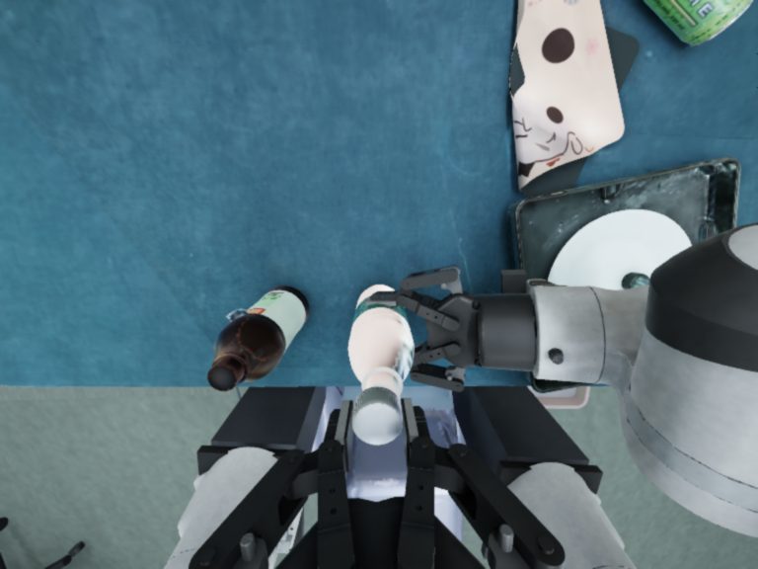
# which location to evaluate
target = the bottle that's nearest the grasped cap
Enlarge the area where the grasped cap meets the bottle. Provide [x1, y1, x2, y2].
[340, 360, 440, 460]
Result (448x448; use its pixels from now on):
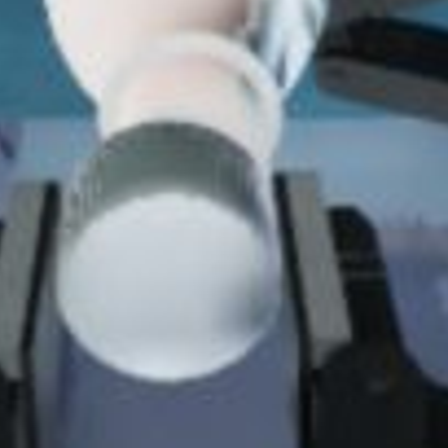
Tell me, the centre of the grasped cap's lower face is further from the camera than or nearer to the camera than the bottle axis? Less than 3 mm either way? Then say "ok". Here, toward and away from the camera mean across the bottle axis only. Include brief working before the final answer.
Leading end at (168, 212), bottle at (192, 172)
Gap along the axis ≈ 10.6 mm
Pushed straight on, it lands at (168, 170)
Its miss has a component of 2.3 px nearer to the camera
Scale that way ≈ 5.41 px/mm
Offset = 2.3 / 5.41 = 0.4 mm
So: ok
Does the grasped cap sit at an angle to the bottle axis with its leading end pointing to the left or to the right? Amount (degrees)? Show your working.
Leading end at (168, 212)
10 mm back along its center line: (168, 254)
If it were straight, that would be at (168, 255)
The difference has a component of 0.1 px to the left
At about 6.8 px/mm, that's 0.1 / 6.8 = 0.0 mm
Its back end leans asin(0.0 / 10) = 0° that way
So: 0°
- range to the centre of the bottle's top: 23.2 cm
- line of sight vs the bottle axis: 35°
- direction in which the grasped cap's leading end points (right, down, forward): [-0.01, -0.23, 0.97]
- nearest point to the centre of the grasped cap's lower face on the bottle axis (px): (193, 214)
